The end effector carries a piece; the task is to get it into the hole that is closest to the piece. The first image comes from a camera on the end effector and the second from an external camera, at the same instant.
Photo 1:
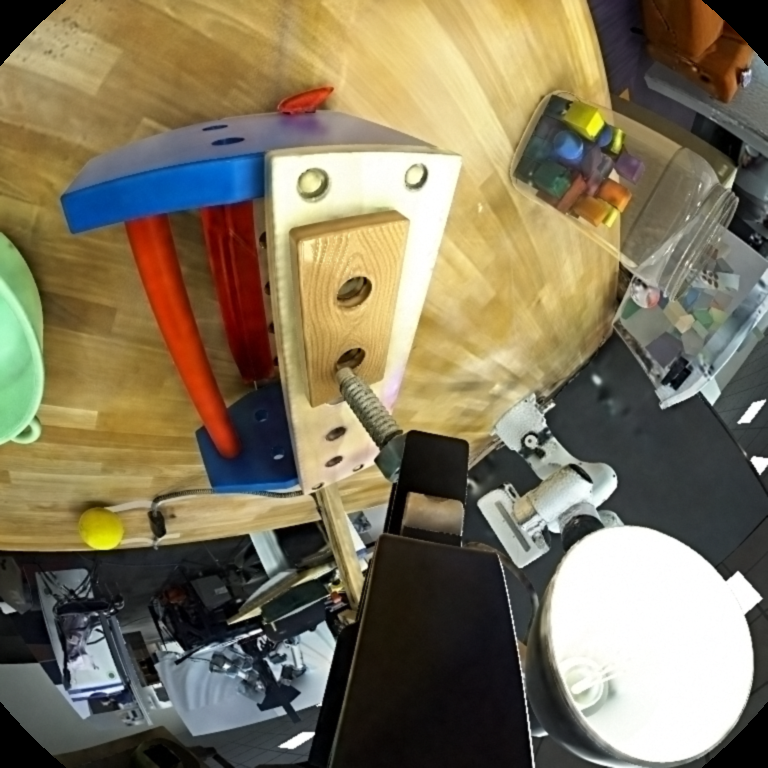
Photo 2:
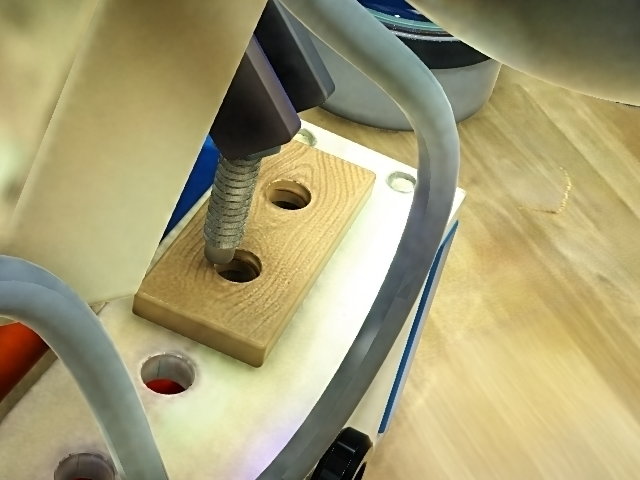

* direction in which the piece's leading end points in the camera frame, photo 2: [-0.22, 0.74, 0.63]
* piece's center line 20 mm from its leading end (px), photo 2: (230,201)
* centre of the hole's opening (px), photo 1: (351,360)
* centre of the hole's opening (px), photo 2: (237,264)
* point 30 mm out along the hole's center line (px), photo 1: (386,413)
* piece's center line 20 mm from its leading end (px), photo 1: (366,406)
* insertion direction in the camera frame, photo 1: [-0.51, -0.72, 0.48]
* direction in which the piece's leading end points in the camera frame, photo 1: [-0.53, -0.68, 0.50]
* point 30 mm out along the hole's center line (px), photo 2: (252,185)
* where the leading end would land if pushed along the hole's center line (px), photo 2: (216,263)
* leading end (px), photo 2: (218,255)
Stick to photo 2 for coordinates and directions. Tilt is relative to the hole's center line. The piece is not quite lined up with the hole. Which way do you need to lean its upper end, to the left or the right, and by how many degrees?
To the left, 2°
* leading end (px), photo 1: (342,373)
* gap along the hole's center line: 0.3 cm
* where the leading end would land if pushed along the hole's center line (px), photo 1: (339,368)
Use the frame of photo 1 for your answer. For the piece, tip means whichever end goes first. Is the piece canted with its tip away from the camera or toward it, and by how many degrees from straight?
Tip away from the camera, 2°
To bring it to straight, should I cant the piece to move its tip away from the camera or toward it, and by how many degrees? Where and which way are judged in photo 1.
Tip toward the camera, 2°
